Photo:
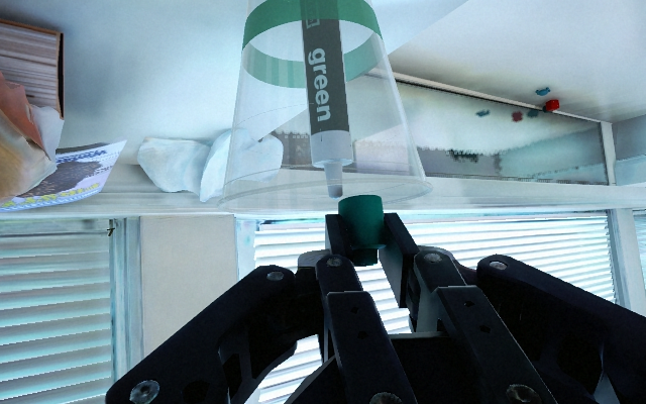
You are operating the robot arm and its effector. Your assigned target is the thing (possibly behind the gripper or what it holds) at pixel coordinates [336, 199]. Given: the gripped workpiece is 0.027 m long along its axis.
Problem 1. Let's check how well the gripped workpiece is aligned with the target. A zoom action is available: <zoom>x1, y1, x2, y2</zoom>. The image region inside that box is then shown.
<zoom>310, 180, 420, 290</zoom>
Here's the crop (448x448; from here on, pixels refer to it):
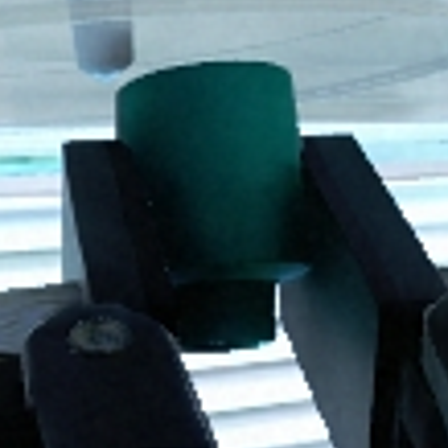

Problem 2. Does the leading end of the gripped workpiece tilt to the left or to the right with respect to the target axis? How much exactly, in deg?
1 deg right

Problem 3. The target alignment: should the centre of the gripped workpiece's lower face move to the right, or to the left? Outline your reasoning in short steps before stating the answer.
Leading end at (202, 82), target at (106, 78)
Gap along the axis ≈ 1.5 mm
Pushed straight on, it lands at (201, 67)
Its miss has a component of 94.9 px to the right
Scale that way ≈ 9.68 px/mm
Offset = 94.9 / 9.68 = 9.8 mm
Final answer: Left

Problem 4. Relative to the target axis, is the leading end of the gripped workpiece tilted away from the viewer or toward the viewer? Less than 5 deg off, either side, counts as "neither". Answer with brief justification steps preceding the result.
If it were straight, the gripped workpiece would be seen about 83° from end-on
It's seen about 74° from end-on
Its rear end leans 83 - 74 = 9° toward the viewer, so its leading end points away from the viewer
Final answer: Away
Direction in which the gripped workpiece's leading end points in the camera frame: [-0.05, -0.96, 0.27]
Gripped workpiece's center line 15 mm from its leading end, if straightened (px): (215, 228)
